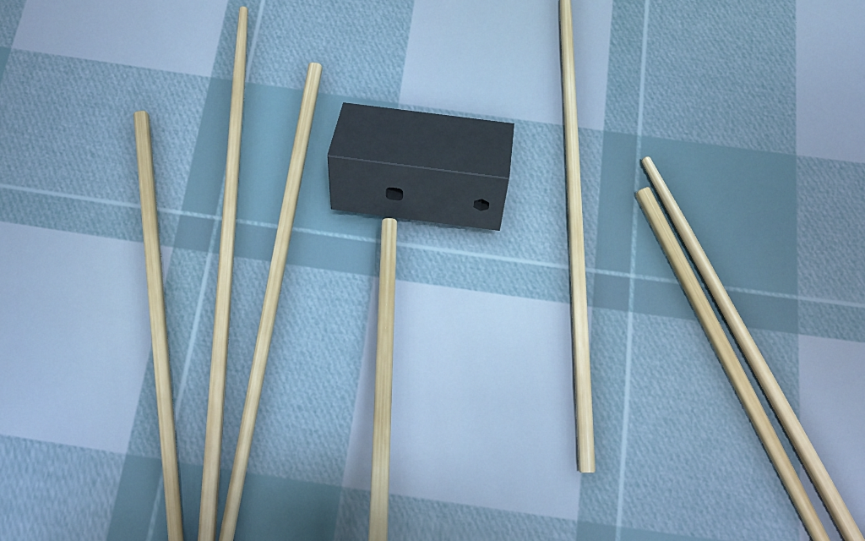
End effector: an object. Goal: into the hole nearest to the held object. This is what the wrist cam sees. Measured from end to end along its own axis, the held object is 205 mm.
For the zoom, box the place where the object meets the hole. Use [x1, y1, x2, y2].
[320, 180, 420, 280]
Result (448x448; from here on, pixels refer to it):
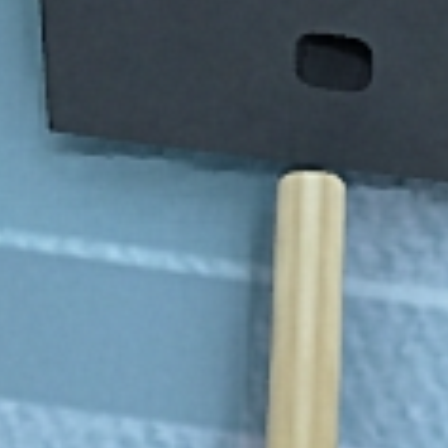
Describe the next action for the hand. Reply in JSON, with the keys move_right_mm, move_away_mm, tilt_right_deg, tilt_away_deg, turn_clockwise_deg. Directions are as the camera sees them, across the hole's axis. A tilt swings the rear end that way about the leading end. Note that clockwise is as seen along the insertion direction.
{"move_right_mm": -0.4, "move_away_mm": -6.3, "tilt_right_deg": -7, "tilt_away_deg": 1, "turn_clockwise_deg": 0}
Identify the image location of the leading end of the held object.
x=311, y=191
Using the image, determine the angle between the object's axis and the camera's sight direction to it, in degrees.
47.3
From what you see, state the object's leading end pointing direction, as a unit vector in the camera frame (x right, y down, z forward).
[-0.01, -0.77, 0.63]
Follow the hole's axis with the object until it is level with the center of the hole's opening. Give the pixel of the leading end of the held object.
x=326, y=119
